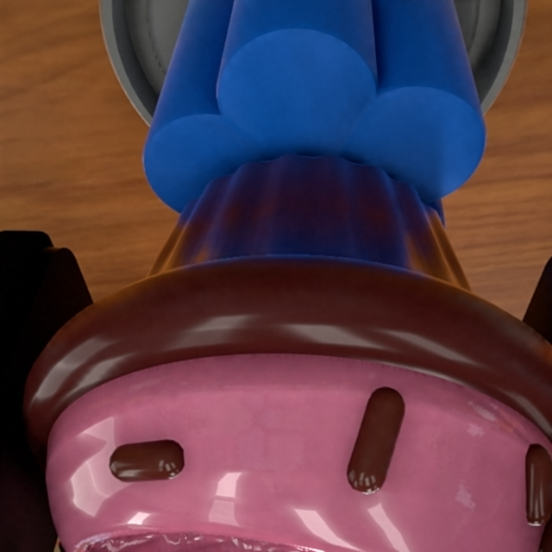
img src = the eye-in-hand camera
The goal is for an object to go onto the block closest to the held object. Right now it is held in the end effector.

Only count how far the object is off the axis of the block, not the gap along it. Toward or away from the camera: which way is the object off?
Away from the camera

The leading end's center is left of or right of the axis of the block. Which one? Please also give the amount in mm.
0 mm

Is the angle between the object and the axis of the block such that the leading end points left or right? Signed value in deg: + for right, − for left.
0

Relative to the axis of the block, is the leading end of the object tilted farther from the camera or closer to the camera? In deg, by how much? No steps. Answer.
0 degrees

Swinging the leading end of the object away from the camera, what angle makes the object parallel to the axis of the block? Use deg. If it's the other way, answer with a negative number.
0

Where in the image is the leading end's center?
x=308, y=256

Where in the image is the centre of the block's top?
x=312, y=188

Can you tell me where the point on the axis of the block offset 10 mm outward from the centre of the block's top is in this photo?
x=309, y=253

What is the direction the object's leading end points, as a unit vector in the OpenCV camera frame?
[0.07, -0.76, 0.65]

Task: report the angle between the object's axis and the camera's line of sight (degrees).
48

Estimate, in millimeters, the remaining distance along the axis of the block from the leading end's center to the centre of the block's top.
2 mm

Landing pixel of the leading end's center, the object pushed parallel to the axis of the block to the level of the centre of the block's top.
x=309, y=245
